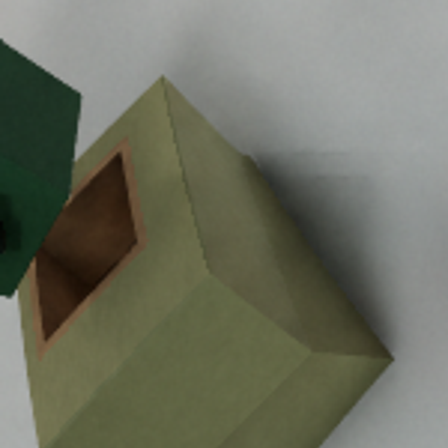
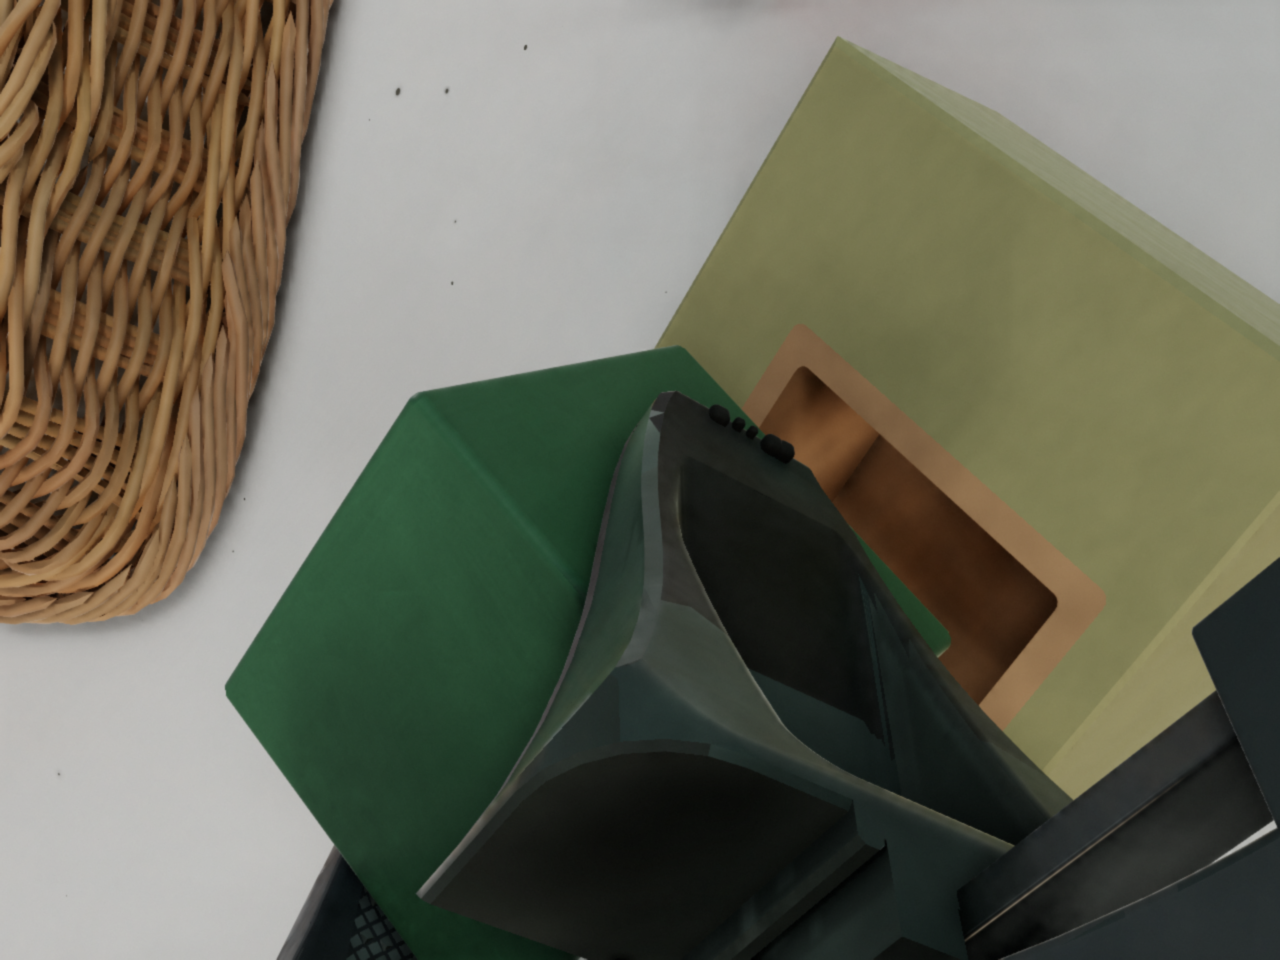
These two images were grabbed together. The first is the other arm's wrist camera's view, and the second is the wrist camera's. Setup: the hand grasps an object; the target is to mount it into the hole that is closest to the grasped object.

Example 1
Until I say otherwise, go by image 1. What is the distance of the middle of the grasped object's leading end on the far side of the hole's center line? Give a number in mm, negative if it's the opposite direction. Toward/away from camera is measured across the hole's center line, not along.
-0.4
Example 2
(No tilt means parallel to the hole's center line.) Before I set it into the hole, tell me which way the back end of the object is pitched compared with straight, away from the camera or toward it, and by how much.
Away from the camera by 11°
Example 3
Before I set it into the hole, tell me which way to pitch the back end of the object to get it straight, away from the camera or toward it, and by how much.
Toward the camera by 11°
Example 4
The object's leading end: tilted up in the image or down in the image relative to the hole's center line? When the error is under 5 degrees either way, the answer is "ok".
Up
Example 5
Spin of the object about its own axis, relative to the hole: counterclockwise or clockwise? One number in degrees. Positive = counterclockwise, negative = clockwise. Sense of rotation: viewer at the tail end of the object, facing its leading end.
-10
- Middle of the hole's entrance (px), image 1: [81, 243]
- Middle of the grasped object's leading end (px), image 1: [45, 195]
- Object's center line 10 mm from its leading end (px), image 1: [20, 180]
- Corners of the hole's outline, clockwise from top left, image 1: [120, 149], [138, 244], [44, 343], [32, 241]
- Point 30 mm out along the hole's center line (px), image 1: [18, 187]
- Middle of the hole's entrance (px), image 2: [818, 617]
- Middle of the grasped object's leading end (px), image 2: [700, 609]
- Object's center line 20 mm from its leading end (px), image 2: [611, 654]
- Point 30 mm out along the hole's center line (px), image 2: [673, 624]
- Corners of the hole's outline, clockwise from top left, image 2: [802, 360], [1061, 601], [835, 884], [629, 629]
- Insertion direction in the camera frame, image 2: [0.68, 0.04, 0.73]
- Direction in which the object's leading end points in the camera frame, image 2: [0.56, -0.18, 0.81]
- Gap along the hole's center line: 20.5 mm
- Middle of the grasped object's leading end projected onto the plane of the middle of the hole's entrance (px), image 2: [795, 606]
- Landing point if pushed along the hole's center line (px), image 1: [87, 233]
